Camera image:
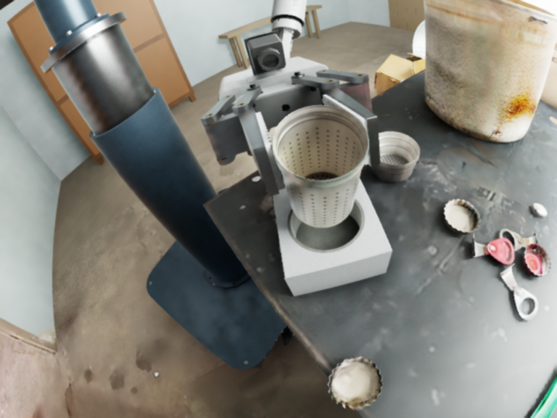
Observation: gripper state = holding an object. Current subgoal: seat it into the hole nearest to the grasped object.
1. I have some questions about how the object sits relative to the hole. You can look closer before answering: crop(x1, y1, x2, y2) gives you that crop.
crop(170, 80, 420, 330)
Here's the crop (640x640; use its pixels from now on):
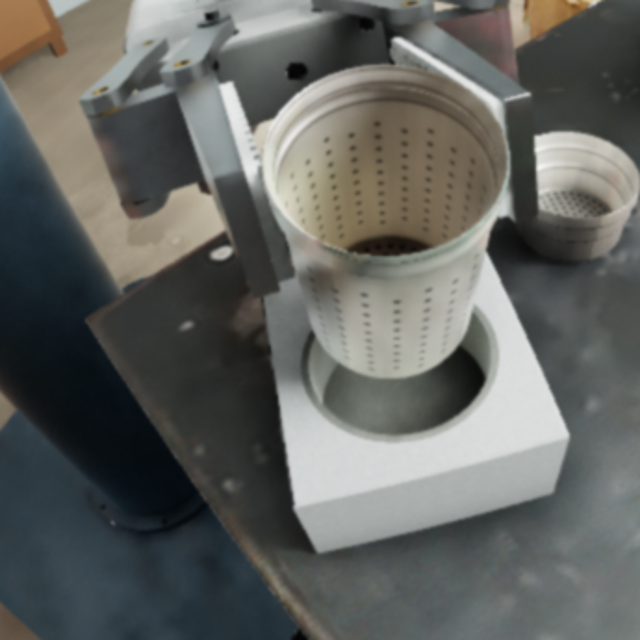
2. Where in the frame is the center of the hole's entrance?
(399, 354)
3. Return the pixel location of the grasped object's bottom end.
(389, 304)
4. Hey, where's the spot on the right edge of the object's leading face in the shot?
(468, 294)
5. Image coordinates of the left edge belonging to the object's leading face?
(310, 315)
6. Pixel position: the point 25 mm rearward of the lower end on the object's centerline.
(388, 246)
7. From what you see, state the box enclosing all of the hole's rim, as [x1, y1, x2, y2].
[309, 285, 491, 435]
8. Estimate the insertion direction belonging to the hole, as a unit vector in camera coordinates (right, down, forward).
[0.23, 0.61, 0.75]
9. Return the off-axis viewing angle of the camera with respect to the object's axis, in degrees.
26°
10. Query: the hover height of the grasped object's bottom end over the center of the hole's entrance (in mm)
8.3 mm
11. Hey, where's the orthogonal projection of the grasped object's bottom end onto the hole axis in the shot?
(395, 331)
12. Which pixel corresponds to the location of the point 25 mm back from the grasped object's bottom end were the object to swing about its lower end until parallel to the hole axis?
(376, 221)
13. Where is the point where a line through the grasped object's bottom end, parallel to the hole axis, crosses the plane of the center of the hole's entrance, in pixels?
(393, 327)
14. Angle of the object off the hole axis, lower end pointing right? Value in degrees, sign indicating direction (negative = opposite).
-3
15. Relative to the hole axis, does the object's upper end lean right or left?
Right
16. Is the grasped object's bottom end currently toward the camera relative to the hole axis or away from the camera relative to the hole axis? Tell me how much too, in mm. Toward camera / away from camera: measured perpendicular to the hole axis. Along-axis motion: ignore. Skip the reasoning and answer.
Away, 7.7 mm
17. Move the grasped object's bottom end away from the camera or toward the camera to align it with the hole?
Toward
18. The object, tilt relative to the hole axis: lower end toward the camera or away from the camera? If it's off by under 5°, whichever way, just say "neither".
Away
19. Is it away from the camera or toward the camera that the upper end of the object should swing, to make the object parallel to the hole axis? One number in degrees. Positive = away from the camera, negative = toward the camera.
15
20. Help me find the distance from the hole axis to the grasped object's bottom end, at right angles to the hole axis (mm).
7.7 mm
